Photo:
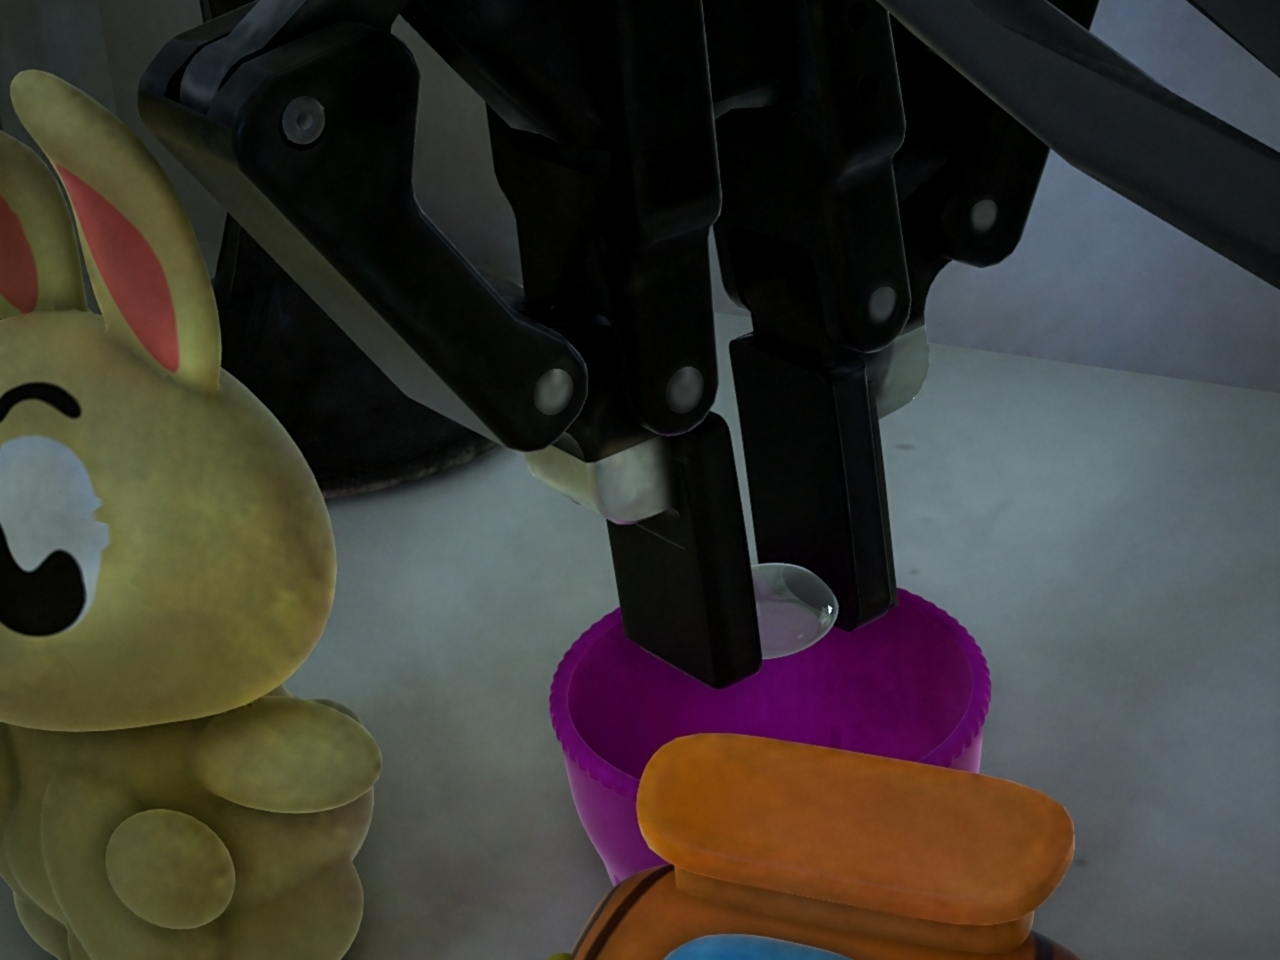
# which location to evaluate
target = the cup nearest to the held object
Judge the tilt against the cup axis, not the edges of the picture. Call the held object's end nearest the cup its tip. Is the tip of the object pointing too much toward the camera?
Yes
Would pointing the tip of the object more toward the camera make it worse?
Yes
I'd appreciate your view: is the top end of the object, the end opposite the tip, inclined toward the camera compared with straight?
No
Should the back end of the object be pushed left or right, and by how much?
Right, 3°
